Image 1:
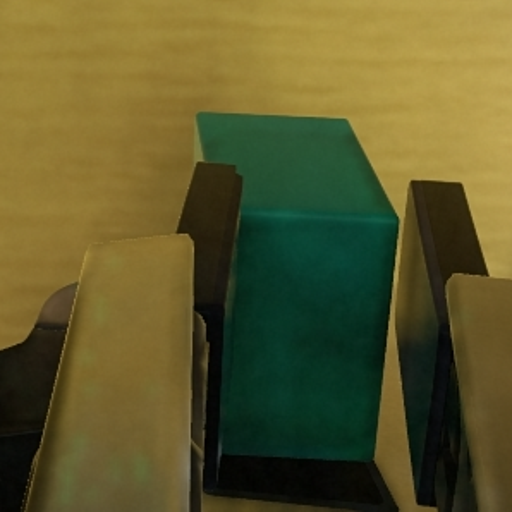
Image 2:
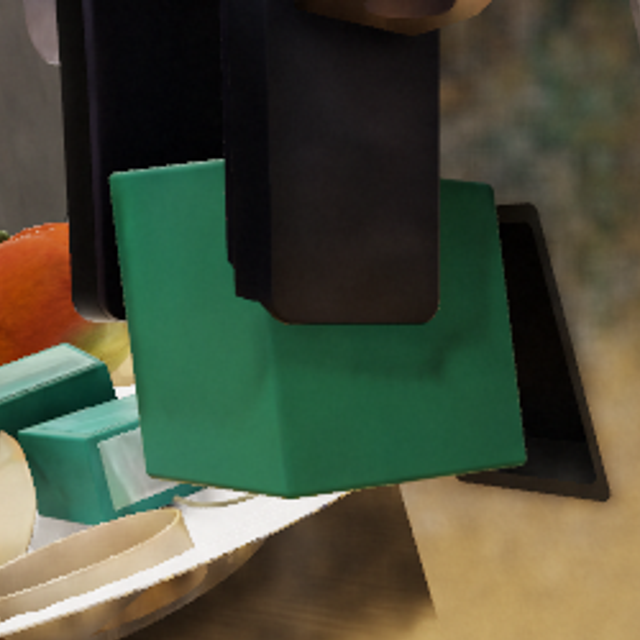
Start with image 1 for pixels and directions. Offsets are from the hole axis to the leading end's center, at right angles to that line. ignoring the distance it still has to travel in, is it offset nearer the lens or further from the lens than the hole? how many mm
nearer the lens, 6.0 mm

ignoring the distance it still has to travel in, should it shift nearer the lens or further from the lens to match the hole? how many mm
further from the lens, 6.0 mm

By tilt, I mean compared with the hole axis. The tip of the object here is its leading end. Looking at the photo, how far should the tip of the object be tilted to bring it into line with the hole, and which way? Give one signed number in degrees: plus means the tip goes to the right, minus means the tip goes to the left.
-3°

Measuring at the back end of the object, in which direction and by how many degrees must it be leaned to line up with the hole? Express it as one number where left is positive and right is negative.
-3°

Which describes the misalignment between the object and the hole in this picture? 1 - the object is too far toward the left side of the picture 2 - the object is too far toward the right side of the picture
1

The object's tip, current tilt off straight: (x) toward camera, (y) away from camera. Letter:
y

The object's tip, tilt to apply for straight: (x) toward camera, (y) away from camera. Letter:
x
